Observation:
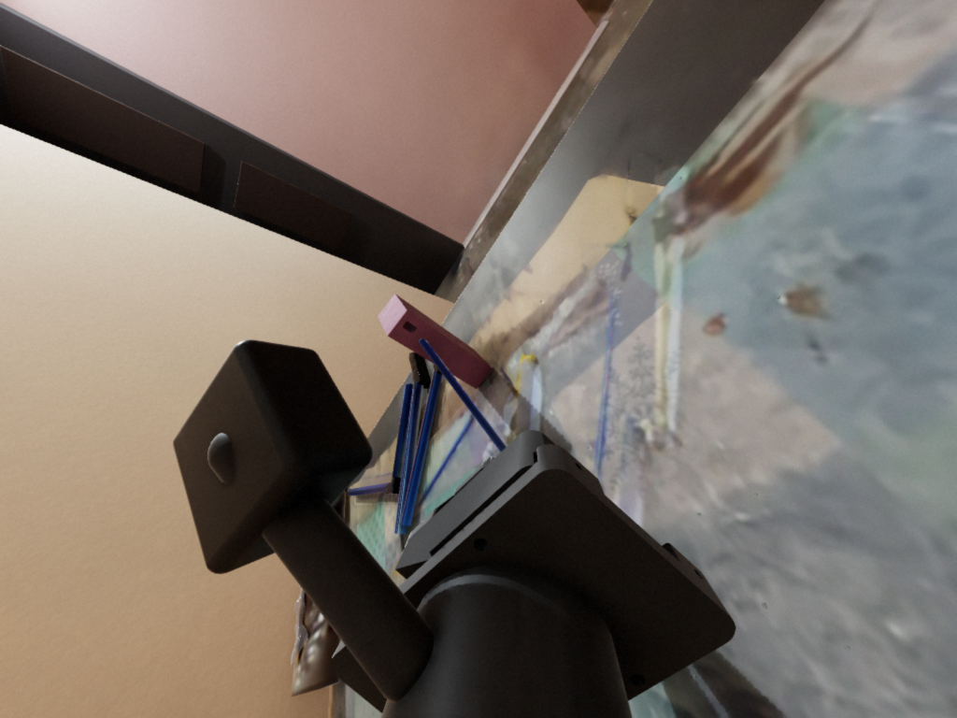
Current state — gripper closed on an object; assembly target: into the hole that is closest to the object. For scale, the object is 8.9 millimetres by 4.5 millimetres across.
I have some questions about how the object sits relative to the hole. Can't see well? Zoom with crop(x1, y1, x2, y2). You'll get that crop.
crop(370, 290, 470, 390)
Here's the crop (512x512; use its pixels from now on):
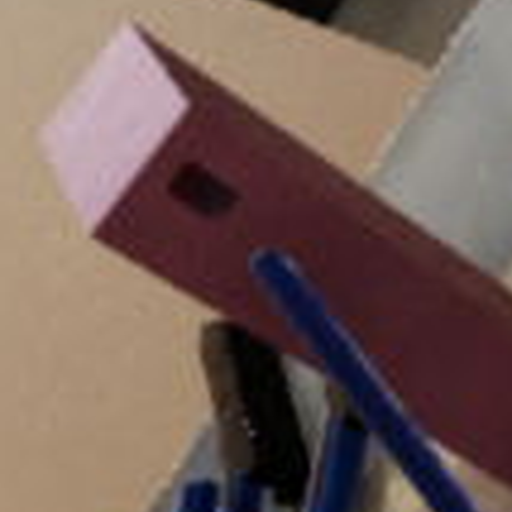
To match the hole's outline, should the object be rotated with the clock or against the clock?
against
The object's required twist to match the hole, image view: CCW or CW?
CCW
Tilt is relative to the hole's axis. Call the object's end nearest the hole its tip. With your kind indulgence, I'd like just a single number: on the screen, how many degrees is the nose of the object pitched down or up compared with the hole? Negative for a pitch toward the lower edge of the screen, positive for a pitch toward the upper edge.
+22°
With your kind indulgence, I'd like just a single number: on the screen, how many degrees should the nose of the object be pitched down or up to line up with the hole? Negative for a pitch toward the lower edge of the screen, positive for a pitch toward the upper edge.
-22°
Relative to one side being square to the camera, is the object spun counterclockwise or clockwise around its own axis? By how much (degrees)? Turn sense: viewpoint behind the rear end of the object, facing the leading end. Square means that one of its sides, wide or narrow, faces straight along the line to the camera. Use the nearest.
counterclockwise, 7°
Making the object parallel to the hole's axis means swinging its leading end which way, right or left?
right
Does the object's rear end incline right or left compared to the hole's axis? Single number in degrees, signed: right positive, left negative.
13
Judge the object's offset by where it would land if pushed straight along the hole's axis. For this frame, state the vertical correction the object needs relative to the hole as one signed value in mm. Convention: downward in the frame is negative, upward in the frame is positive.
+6.6 mm
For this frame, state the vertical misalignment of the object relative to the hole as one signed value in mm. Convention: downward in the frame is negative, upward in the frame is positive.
-6.6 mm
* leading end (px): [272, 266]
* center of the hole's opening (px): [203, 192]
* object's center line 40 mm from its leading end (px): [422, 465]
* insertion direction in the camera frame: [-0.41, -0.45, 0.79]
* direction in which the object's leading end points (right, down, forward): [-0.57, -0.69, 0.45]
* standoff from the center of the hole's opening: 14.7 mm
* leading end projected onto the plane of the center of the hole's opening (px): [245, 226]
